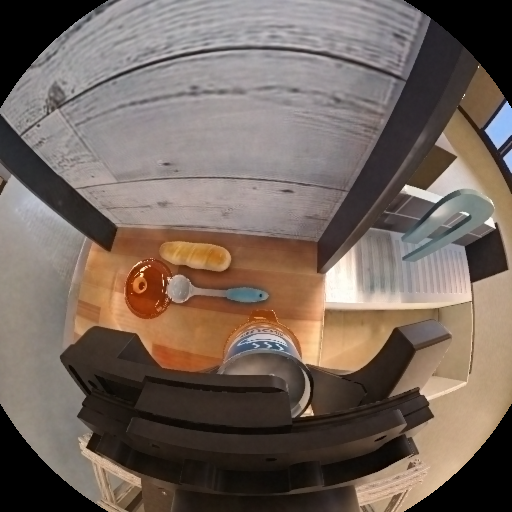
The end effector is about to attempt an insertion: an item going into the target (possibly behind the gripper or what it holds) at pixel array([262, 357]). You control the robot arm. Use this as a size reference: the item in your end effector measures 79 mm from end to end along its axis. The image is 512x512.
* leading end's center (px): [262, 353]
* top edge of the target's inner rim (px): [262, 320]
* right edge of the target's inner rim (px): [300, 356]
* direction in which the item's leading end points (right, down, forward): [0.02, 0.11, 0.99]
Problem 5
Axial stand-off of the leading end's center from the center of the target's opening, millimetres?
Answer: Can't tell exactly when looking along the axis: probably 0 to 14 mm. A look from the side would settle it.
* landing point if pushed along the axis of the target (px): [262, 352]
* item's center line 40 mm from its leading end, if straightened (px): [262, 360]
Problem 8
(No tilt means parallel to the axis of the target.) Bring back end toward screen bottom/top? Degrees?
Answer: Toward screen top, 12°
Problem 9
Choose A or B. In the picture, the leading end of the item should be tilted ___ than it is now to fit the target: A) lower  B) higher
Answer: A
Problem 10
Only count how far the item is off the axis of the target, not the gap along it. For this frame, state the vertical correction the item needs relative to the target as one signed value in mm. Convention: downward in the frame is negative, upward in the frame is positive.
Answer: -6.2 mm
